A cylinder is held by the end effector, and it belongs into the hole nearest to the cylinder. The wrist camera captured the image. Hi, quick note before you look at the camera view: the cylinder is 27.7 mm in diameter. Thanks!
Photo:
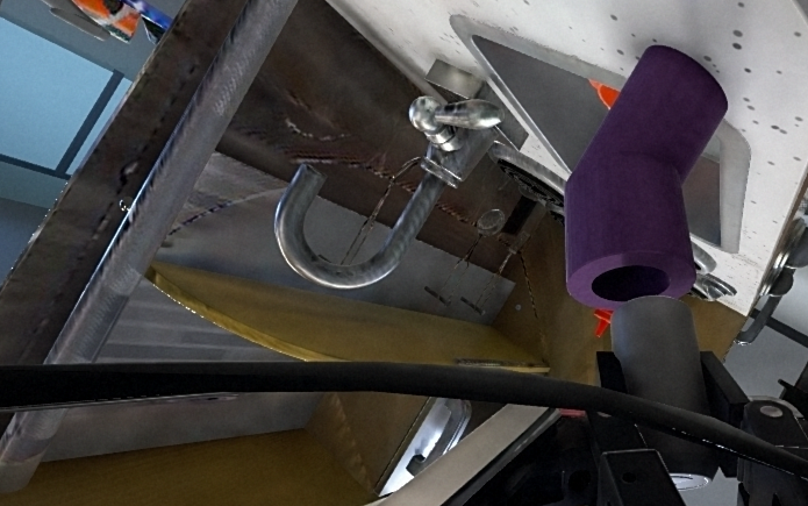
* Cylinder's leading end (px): (650, 313)
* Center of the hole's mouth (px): (630, 284)
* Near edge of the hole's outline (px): (628, 266)
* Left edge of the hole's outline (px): (591, 288)
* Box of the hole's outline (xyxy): [591, 265, 670, 301]
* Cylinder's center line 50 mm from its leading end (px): (669, 466)
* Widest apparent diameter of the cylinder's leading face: 80 px
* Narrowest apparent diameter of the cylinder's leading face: 39 px
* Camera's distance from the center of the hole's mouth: 18.2 cm
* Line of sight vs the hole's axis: 63°
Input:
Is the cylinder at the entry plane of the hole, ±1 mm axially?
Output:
No
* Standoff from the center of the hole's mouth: 13.4 mm
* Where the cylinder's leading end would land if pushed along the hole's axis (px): (646, 279)
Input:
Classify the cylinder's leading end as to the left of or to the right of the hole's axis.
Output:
Right
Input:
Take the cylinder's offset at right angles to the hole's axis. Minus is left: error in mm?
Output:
5.7 mm
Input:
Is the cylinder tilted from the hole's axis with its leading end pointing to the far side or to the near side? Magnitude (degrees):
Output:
Far side, 6°
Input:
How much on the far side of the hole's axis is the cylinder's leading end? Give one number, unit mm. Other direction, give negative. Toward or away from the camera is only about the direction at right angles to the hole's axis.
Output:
-3.4
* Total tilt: 6°
